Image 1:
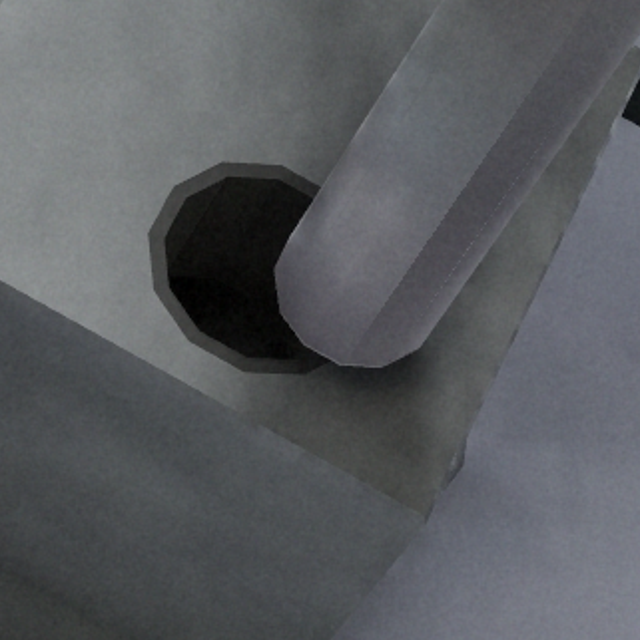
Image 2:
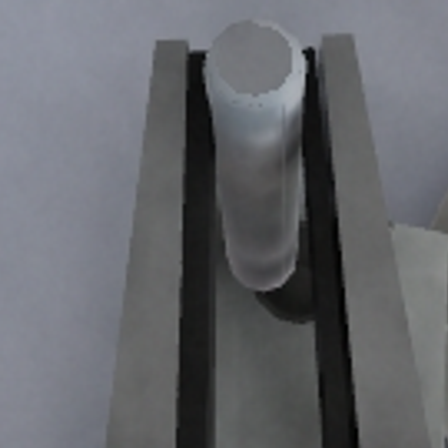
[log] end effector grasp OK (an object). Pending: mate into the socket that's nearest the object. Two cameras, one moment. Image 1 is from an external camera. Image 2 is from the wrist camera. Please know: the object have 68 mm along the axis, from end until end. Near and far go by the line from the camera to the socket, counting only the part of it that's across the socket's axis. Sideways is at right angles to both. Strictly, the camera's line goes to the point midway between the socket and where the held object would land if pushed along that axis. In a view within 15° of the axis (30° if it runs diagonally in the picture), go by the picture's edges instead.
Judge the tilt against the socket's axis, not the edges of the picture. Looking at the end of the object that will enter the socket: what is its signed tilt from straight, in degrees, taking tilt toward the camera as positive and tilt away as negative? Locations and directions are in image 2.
-5°
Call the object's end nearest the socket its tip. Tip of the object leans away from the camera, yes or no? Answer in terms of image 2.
Yes
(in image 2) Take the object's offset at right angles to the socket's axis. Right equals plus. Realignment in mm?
6 mm
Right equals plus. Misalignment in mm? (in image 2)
-6 mm
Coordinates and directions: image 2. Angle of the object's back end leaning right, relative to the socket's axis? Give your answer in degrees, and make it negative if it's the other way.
0
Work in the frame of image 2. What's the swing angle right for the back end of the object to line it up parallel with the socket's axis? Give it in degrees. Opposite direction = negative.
0
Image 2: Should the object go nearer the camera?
Yes
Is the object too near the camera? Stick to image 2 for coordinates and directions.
No
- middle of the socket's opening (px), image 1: (263, 267)
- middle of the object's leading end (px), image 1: (347, 302)
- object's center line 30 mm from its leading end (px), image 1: (501, 73)
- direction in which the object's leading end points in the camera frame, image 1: [-0.32, 0.51, 0.80]
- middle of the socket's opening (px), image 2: (297, 269)
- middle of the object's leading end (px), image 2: (262, 255)
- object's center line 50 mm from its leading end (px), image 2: (257, 126)
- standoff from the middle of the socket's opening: 2 mm
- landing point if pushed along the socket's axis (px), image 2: (262, 259)
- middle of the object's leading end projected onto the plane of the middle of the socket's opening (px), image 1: (339, 313)
